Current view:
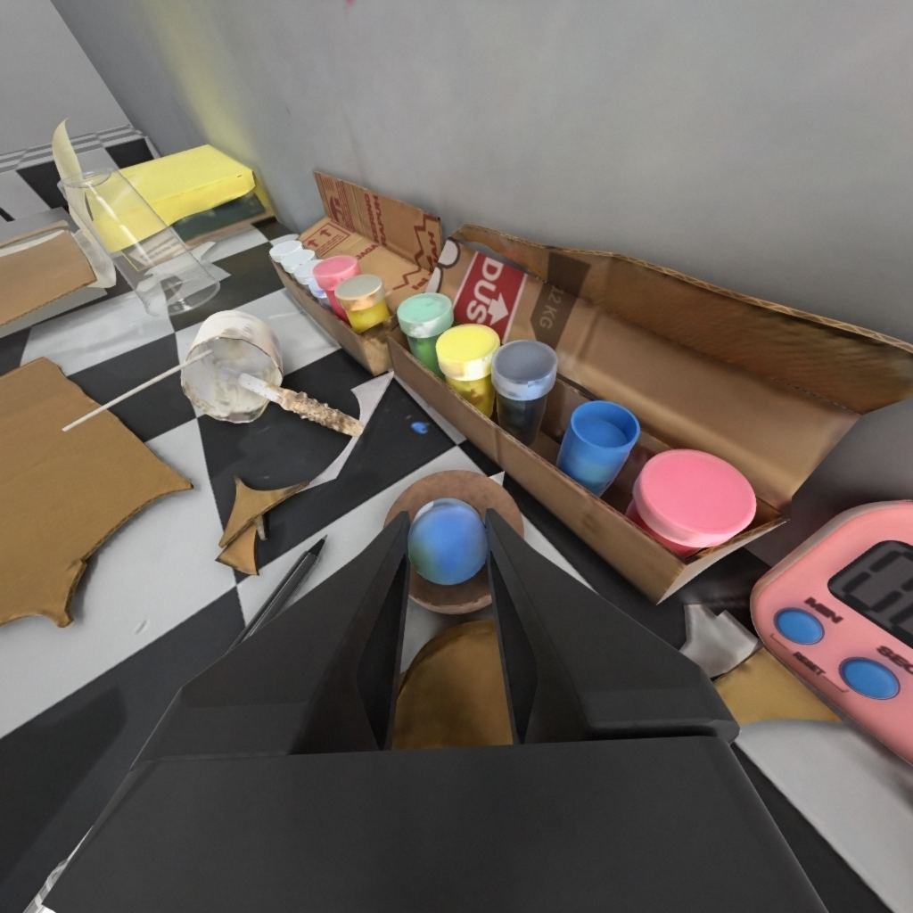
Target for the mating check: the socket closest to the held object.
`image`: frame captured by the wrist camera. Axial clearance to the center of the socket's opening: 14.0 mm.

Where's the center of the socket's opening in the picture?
[451, 529]
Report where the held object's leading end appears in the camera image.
[447, 535]
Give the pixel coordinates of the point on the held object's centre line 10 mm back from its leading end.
[448, 543]
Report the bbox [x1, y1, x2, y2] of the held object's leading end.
[409, 497, 484, 571]
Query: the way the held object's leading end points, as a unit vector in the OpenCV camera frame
[-0.06, -0.05, 1.00]
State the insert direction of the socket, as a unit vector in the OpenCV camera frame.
[0.11, 0.58, 0.81]
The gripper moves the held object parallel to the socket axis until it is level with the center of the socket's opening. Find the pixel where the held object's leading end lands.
[451, 547]
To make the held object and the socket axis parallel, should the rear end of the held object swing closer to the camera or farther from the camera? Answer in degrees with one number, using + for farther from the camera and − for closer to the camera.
40
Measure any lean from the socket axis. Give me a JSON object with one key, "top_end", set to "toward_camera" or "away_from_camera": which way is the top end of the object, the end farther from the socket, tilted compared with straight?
{"top_end": "toward_camera"}
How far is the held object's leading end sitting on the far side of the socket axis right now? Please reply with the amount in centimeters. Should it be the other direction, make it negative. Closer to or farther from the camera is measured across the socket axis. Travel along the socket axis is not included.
-0.78
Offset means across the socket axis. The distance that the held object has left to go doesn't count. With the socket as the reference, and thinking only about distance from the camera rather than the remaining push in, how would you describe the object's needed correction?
Further from the camera
